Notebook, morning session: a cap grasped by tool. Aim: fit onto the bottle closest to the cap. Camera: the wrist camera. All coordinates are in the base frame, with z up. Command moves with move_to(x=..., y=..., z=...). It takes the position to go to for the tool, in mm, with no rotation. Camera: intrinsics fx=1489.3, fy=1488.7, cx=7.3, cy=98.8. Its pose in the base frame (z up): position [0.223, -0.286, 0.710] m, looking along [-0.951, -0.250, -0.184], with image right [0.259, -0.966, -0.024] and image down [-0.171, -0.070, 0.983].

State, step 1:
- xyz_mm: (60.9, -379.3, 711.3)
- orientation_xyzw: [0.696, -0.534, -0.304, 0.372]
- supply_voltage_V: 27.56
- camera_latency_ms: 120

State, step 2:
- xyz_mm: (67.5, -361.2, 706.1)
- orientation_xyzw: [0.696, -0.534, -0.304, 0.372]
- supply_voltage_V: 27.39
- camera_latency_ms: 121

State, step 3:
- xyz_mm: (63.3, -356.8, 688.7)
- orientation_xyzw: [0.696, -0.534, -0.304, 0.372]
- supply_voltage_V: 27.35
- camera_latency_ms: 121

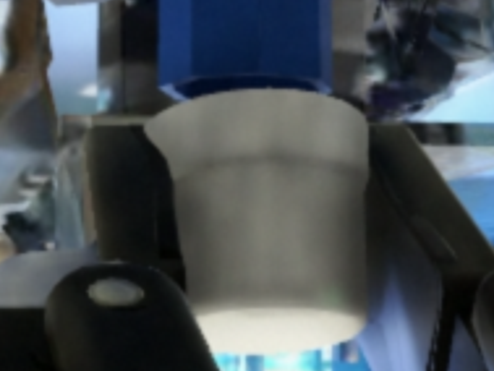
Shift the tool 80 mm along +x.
move_to(x=143.3, y=-356.8, z=688.7)
